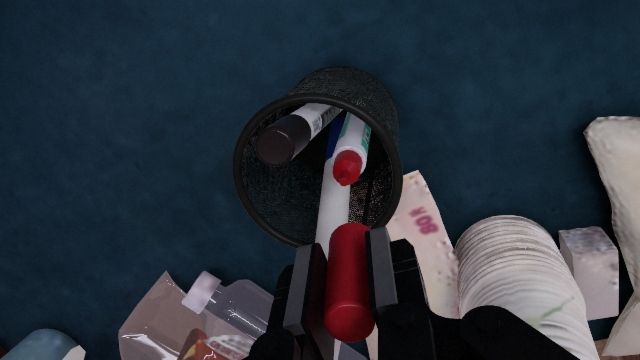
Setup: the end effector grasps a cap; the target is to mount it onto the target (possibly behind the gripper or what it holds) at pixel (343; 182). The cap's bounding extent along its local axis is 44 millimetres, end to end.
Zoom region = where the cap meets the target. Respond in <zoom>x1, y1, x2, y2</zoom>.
<zoom>260, 140, 440, 320</zoom>
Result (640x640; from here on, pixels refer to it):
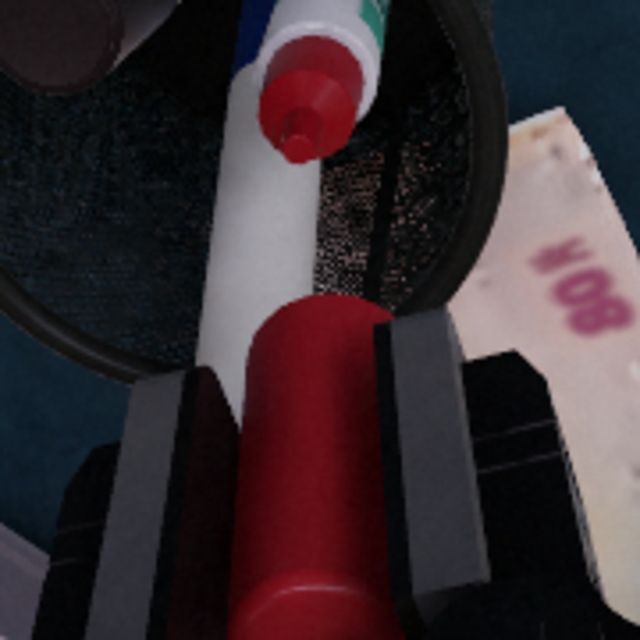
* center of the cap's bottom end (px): [332, 368]
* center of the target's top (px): [297, 150]
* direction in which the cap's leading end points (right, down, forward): [0.09, -0.39, 0.92]
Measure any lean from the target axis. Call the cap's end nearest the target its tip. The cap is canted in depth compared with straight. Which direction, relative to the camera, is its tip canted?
Away from the camera
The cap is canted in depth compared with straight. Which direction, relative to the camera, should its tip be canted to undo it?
Toward the camera
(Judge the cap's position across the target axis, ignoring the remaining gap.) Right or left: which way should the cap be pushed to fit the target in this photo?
It should be pushed to the left.
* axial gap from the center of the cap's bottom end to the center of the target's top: 34.6 mm
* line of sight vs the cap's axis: 31 degrees
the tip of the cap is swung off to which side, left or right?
left
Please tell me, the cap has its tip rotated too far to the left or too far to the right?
Too far to the left.
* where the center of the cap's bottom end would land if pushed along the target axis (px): [365, 217]
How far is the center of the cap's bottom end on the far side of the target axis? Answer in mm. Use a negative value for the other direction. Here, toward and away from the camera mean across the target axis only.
6.3
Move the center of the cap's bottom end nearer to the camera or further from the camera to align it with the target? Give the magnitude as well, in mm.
nearer, 6.3 mm
